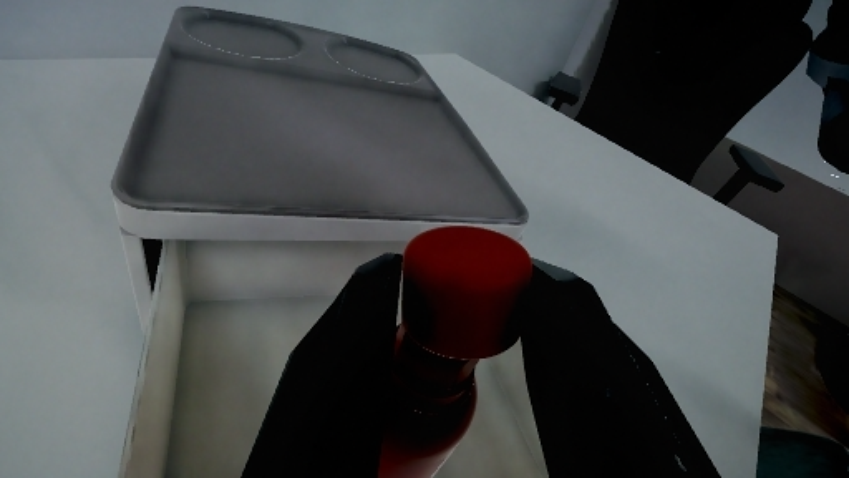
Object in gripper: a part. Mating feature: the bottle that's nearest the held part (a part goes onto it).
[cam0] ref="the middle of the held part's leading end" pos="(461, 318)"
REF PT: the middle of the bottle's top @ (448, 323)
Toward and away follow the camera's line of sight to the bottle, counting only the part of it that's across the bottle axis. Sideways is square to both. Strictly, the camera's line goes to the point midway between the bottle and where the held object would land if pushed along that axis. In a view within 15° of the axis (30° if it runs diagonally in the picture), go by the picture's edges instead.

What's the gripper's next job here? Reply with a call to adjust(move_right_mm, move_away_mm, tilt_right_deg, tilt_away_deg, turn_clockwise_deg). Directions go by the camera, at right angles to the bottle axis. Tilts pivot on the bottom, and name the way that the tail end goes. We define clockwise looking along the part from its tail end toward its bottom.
adjust(-2.3, 5.5, 19, -7, 0)
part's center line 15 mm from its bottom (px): (466, 267)
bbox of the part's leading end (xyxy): [401, 286, 521, 360]
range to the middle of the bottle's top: 11.7 cm
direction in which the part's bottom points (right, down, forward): [-0.04, 0.90, 0.43]
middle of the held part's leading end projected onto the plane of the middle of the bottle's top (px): (448, 340)
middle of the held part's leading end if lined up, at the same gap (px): (460, 301)
